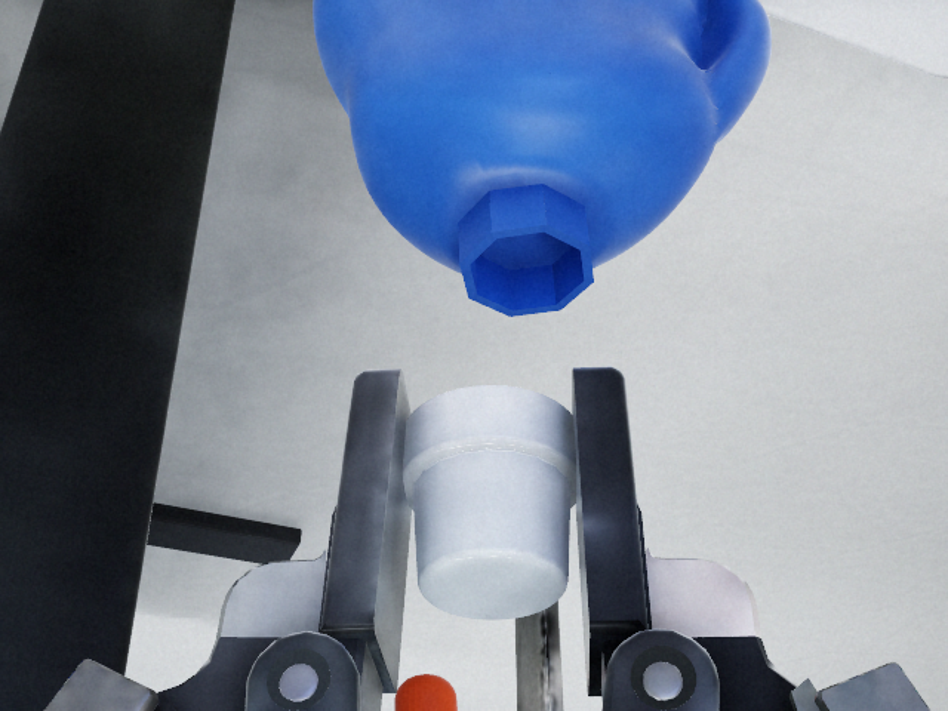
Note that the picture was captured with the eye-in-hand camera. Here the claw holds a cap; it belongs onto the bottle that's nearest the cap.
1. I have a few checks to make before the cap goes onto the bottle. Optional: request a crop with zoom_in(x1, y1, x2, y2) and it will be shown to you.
zoom_in(220, 130, 750, 660)
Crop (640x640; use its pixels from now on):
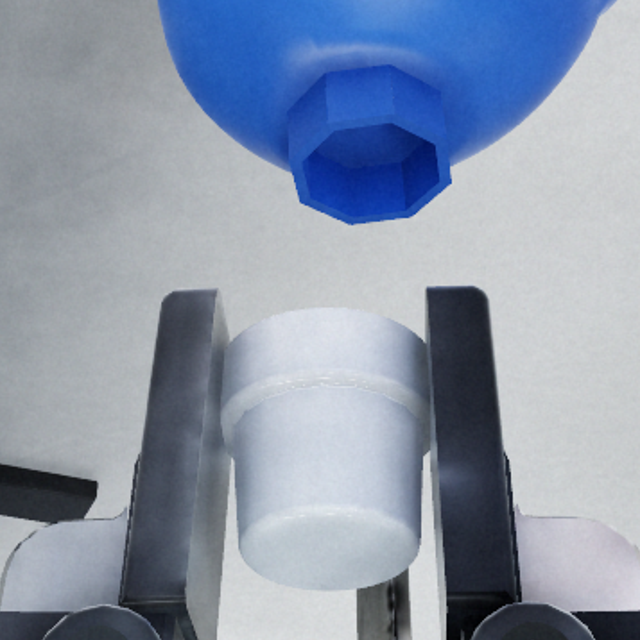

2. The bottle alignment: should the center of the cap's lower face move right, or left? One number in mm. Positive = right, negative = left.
6.3

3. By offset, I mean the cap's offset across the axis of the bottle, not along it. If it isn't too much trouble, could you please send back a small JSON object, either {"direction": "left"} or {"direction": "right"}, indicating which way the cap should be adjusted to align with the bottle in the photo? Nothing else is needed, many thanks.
{"direction": "right"}

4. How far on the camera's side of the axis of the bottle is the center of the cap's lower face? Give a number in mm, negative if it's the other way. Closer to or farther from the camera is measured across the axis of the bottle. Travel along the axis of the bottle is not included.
-11.1

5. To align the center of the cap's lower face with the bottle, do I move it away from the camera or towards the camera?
Towards

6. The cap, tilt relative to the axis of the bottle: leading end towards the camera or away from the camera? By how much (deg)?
0.6 degrees away

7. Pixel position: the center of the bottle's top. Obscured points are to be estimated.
[370, 172]

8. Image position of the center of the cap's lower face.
[326, 368]

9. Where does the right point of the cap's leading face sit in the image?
[435, 364]

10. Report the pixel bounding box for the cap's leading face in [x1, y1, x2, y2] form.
[218, 304, 434, 426]

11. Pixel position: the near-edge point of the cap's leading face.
[321, 304]

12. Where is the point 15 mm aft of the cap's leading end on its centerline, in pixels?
[329, 482]

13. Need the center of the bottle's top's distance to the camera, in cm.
16.4 cm

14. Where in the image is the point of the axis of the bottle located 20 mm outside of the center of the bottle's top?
[380, 309]

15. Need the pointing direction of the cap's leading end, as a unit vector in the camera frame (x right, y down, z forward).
[-0.01, -0.79, 0.62]

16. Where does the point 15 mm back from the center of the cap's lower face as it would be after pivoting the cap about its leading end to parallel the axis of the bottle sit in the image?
[331, 483]

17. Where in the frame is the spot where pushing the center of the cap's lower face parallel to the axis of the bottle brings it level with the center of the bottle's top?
[322, 234]
